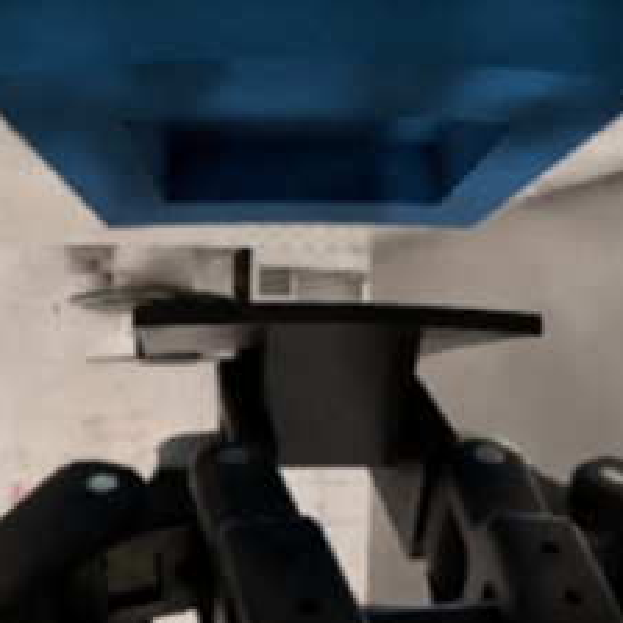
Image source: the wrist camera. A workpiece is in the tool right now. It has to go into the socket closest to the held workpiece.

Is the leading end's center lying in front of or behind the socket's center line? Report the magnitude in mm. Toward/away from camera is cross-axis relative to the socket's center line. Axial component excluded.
Hard to tell from this view: somewhere between 17.0 mm in front and 7.0 mm in front. I'd look again from closer, or from another side.
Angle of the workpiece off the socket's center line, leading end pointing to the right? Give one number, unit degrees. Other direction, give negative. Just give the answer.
0
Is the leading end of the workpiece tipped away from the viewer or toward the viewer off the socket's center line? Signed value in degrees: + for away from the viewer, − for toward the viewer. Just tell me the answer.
+1
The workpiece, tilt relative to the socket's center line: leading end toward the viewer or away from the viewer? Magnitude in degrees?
Away, 1°
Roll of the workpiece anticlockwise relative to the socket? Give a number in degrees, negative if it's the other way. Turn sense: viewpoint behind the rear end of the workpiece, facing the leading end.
-6
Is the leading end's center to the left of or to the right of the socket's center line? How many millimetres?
Left, 0.5 mm
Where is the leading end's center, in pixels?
x=311, y=320
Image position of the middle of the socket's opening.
x=310, y=166
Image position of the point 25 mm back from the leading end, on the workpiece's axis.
x=312, y=449
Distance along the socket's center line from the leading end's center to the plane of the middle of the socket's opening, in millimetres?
33.2 mm
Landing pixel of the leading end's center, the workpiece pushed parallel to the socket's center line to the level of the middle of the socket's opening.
x=308, y=154
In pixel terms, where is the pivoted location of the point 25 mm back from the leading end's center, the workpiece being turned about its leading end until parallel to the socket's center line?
x=312, y=449
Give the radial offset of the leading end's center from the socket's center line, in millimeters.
9.3 mm
